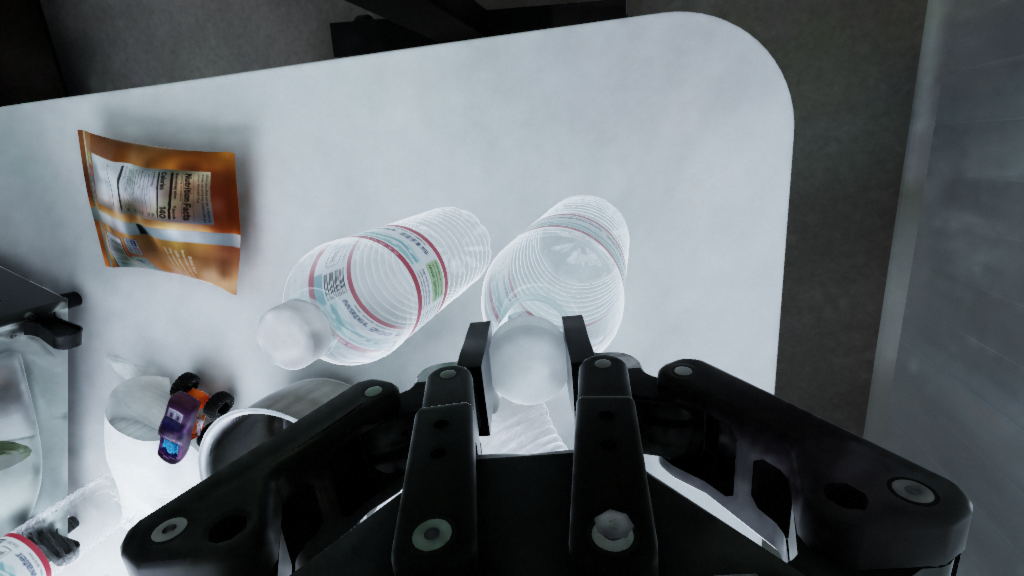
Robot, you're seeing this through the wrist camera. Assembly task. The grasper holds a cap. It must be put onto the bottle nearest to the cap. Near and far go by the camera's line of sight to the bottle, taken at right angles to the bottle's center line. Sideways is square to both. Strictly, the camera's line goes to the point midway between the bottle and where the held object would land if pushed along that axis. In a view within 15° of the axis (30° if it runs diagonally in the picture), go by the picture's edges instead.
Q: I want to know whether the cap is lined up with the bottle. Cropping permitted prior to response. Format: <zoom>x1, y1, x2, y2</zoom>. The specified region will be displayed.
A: <zoom>460, 270, 610, 420</zoom>
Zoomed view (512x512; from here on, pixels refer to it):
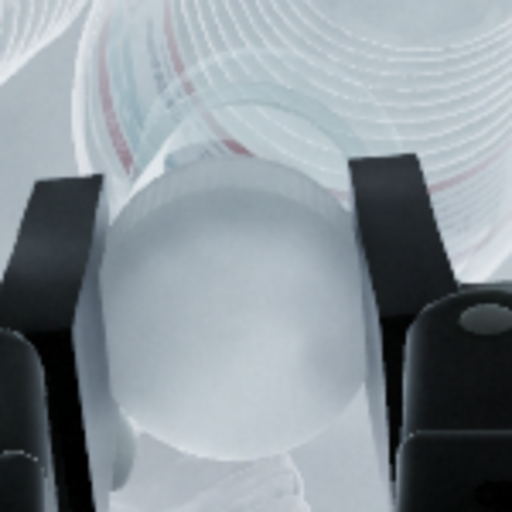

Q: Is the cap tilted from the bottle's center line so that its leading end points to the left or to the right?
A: Left

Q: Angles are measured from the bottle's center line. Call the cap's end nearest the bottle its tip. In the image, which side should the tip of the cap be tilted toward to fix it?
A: Right

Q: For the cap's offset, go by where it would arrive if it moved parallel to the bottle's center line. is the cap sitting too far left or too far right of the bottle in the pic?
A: too far right

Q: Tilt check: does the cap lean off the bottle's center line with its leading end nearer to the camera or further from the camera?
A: Further

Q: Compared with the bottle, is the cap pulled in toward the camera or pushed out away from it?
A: Pushed out

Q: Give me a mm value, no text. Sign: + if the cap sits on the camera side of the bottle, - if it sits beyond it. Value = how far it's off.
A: -1.3

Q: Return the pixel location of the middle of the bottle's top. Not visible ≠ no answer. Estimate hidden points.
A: (253, 209)

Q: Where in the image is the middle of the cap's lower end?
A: (233, 289)

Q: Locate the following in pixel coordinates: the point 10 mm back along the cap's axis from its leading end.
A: (233, 324)

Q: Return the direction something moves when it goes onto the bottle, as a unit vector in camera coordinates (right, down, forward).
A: [0.24, -0.28, 0.93]

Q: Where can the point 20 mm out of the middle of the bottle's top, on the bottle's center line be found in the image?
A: (212, 285)

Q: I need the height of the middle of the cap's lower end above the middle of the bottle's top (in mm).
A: 16.1 mm

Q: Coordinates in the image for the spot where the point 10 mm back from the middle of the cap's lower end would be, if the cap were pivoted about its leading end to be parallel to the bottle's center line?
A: (211, 333)

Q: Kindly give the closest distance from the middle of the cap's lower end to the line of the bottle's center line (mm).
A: 2.4 mm
